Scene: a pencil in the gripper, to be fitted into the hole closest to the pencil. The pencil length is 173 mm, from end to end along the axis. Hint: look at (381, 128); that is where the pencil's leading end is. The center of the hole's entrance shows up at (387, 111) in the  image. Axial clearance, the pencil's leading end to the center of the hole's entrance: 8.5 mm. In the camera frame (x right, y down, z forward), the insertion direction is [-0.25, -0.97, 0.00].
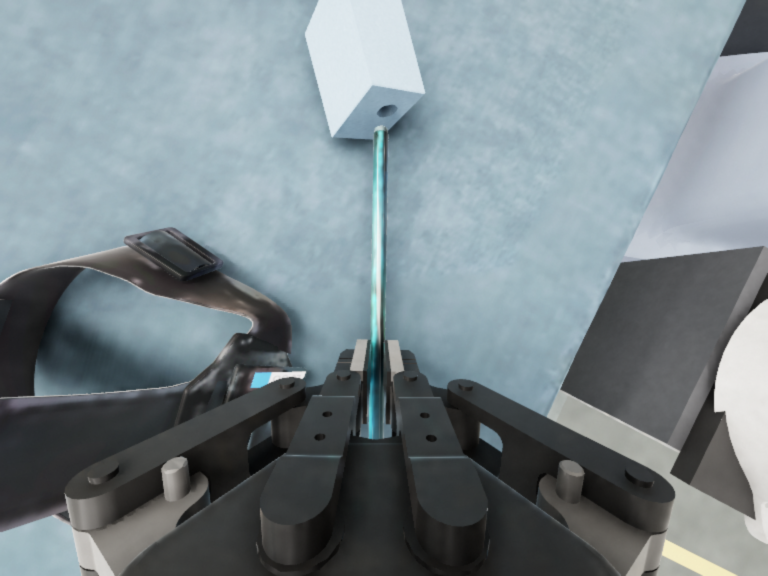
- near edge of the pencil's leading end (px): (380, 124)
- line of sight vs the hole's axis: 62°
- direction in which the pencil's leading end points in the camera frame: [0.02, -1.00, 0.01]
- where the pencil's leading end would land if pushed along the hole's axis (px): (376, 111)
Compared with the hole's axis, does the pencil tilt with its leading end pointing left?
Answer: no
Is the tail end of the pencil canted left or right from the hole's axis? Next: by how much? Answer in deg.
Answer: left, 15°
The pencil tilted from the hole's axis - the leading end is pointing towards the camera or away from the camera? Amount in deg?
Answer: away, 3°
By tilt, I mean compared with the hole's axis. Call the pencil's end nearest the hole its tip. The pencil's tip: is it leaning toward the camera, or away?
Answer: away
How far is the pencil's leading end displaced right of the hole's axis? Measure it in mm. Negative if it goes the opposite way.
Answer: -5
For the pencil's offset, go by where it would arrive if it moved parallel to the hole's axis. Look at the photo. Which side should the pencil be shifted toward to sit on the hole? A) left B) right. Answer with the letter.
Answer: B
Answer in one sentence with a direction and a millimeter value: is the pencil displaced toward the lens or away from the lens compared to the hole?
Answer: It is displaced 3 mm toward the lens.
